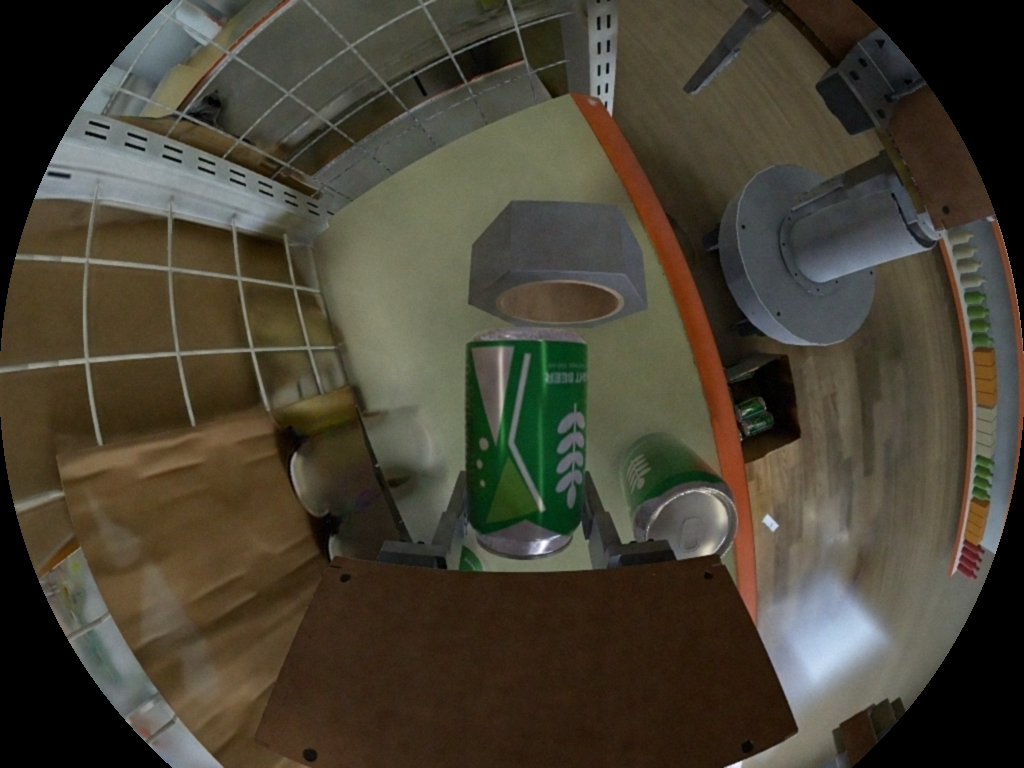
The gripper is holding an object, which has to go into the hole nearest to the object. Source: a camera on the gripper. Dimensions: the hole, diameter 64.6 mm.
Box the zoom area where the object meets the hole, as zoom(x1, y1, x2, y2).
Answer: zoom(170, 100, 690, 620)
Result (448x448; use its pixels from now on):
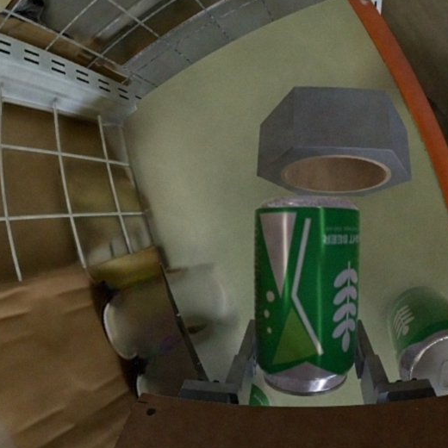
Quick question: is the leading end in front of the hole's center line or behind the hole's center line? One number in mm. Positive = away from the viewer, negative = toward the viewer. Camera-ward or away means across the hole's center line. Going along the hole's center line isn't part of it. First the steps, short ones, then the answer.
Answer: Leading end at (307, 200), hole at (335, 177)
Gap along the axis ≈ 18.6 mm
Pushed straight in, it lands at (307, 170)
Its miss has a component of 6.3 px toward the viewer
Scale that way ≈ 0.55 px/mm
Offset = 6.3 / 0.55 = 11.5 mm
Answer: -11.5
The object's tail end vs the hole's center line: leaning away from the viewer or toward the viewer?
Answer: Away
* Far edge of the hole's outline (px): (334, 191)
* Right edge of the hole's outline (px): (385, 178)
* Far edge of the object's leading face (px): (309, 203)
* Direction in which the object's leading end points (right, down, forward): [0.01, -1.00, -0.05]
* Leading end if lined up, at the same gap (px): (336, 205)
